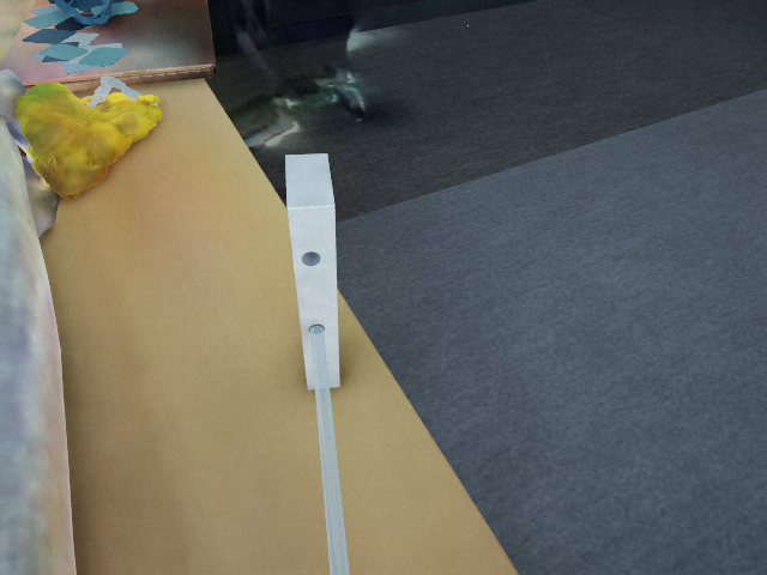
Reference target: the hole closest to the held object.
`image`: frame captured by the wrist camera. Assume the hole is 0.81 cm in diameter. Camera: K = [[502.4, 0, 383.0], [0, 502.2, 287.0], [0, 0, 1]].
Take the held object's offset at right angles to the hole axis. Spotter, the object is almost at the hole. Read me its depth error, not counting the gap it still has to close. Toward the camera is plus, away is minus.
+4 mm
